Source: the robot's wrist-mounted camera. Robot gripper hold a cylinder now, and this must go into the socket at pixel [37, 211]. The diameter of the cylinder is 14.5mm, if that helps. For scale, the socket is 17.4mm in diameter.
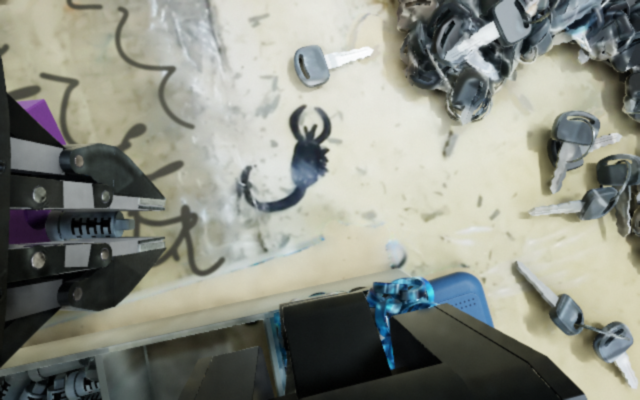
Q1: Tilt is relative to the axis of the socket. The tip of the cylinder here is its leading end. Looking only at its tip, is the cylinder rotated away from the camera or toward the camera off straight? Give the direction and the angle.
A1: Toward the camera, 5°
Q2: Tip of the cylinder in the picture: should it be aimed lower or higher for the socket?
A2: lower
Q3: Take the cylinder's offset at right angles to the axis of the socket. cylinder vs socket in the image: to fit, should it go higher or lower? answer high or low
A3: high
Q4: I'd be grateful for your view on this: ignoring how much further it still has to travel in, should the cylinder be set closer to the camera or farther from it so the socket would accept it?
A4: farther
